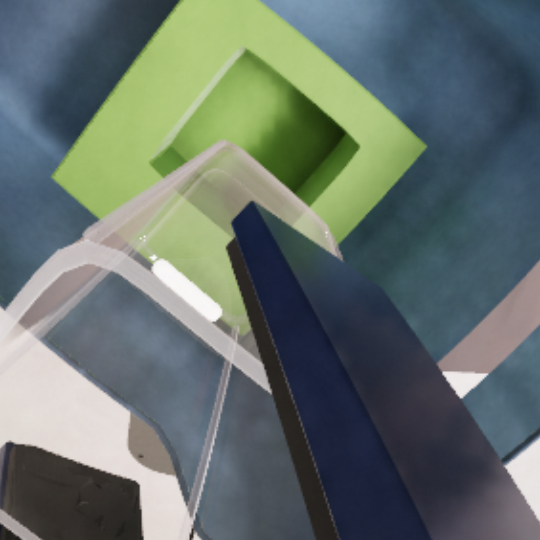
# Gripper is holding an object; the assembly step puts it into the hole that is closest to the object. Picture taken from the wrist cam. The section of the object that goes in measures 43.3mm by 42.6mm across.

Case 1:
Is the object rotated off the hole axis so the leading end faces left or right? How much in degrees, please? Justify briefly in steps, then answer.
Leading end at (232, 236)
50 mm back along its center line: (199, 327)
If it were straight, that would be at (202, 331)
The difference has a component of 4.1 px left
At about 5.45 px/mm, that's 4.1 / 5.45 = 0.8 mm
Its tail end leans asin(0.8 / 50) = 1° that way, so its leading end points right
=> Right, 1 degree

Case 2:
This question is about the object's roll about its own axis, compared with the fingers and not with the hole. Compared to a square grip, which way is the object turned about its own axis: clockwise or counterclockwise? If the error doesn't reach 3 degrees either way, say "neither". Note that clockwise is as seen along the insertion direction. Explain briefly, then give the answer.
Across its leading end, its midline runs from (175, 187) to (286, 283)
Square in the fingers, that would run from (175, 188) to (286, 283)
So it's rolled about 0°
=> neither

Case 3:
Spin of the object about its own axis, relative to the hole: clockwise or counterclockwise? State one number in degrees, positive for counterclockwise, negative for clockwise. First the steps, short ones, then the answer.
Across its leading end, its midline runs from (175, 187) to (286, 283)
Matched to the hole, that would run from (175, 188) to (287, 282)
So it's rolled about 1° clockwise
=> -1

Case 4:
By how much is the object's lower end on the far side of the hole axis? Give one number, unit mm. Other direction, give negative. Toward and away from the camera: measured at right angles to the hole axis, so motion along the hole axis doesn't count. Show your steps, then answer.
Leading end at (232, 236), hole at (252, 155)
Gap along the axis ≈ 7.4 mm
Pushed straight in, it lands at (235, 227)
Its miss has a component of 73.9 px away from the camera
Scale that way ≈ 3.41 px/mm
Offset = 73.9 / 3.41 = 21.7 mm
=> 21.7

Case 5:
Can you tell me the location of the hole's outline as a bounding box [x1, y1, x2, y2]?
[144, 42, 363, 260]

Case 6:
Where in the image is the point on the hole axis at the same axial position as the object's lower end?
(250, 161)
